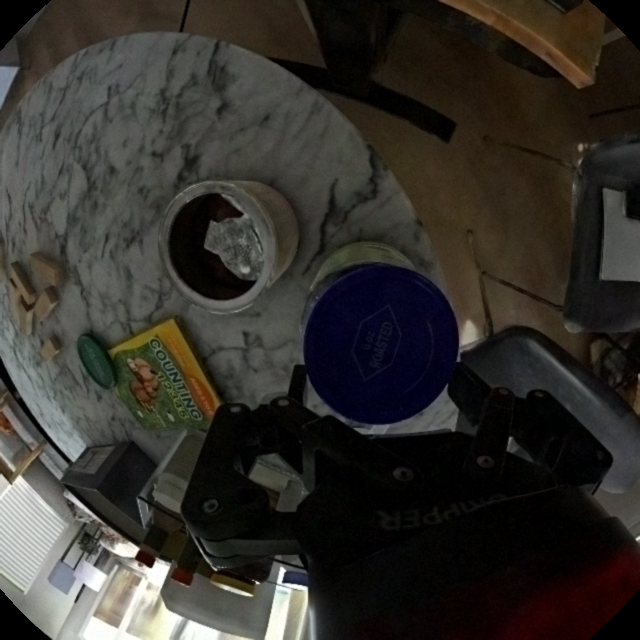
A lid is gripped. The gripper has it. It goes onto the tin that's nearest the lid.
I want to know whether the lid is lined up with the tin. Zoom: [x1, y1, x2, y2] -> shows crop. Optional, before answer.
[210, 160, 540, 490]
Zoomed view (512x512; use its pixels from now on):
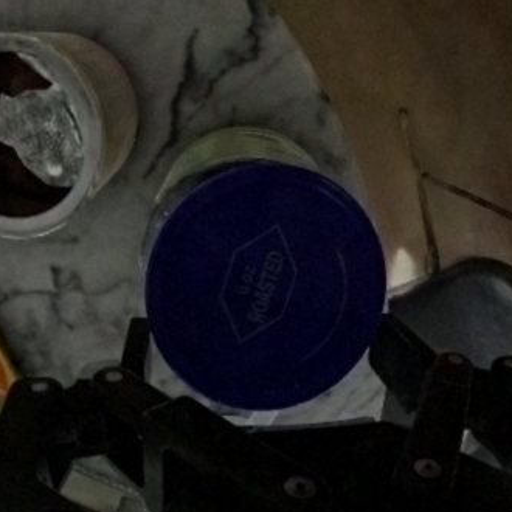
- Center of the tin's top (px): [246, 265]
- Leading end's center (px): [269, 289]
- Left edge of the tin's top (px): [138, 271]
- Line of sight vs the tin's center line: 27 degrees
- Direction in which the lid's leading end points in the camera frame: [-0.04, -0.07, 1.00]
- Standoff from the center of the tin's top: 18.0 mm
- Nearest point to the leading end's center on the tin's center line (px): [246, 289]
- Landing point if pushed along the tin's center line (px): [267, 266]
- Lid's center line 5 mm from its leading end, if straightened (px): [270, 297]
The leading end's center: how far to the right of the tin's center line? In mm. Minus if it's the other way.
+8.2
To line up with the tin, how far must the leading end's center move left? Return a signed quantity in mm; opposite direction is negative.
+8.2
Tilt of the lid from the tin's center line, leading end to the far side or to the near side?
Far side
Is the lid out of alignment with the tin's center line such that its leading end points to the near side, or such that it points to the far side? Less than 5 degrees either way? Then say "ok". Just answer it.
Far side
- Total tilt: 24 degrees
